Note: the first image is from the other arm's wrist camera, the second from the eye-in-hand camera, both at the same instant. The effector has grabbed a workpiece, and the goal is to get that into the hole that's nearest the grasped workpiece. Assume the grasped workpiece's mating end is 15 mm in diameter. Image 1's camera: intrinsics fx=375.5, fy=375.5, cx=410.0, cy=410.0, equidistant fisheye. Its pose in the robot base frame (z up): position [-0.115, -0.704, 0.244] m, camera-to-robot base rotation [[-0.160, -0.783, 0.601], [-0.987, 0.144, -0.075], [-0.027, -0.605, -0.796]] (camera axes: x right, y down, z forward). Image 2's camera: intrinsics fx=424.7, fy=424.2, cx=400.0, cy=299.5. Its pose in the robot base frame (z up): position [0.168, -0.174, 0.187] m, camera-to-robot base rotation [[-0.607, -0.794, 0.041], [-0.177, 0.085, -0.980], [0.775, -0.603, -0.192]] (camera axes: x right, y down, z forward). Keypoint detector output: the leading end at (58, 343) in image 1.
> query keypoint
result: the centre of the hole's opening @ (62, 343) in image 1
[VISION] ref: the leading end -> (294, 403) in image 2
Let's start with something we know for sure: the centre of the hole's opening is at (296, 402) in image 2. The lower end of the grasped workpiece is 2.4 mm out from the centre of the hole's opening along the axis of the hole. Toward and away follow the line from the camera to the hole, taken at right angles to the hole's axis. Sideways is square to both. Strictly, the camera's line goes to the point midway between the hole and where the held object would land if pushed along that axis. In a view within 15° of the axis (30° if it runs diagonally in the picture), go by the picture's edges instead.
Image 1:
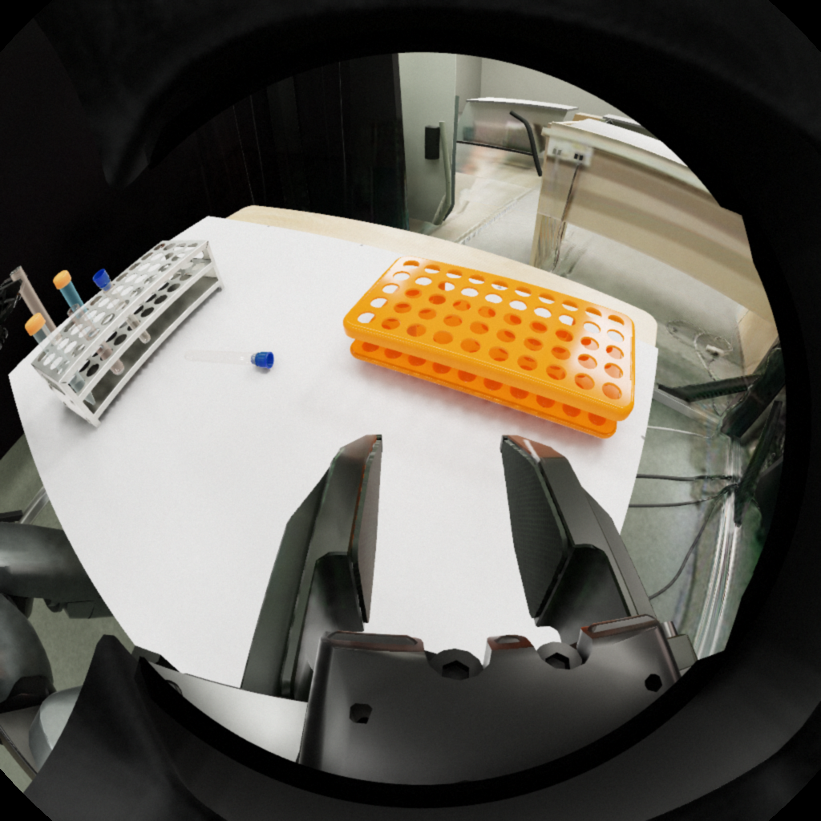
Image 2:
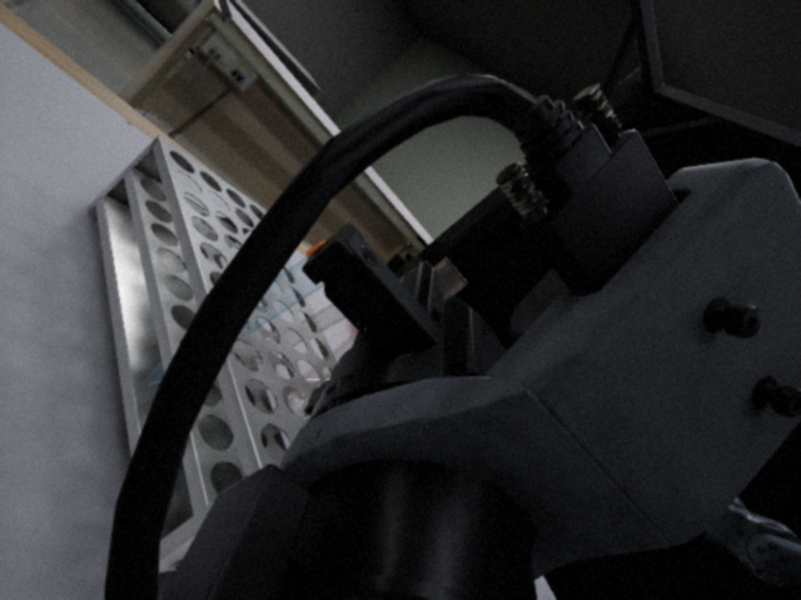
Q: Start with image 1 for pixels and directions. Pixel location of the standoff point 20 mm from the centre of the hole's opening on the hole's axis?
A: (53, 330)
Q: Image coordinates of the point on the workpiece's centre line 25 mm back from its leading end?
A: (47, 326)
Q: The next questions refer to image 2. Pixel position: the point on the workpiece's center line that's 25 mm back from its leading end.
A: (332, 371)
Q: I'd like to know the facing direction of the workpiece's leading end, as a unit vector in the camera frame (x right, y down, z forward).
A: [-0.76, 0.63, 0.18]
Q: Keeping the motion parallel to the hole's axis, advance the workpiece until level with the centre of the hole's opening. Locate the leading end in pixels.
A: (291, 405)
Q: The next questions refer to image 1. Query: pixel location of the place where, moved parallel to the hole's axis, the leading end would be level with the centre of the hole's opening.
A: (60, 344)
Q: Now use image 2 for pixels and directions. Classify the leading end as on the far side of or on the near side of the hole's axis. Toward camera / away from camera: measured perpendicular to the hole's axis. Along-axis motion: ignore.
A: near side
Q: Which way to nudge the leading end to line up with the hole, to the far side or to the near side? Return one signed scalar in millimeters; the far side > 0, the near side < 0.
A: 5.5
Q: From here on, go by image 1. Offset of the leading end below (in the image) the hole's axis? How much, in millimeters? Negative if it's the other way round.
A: 3.3
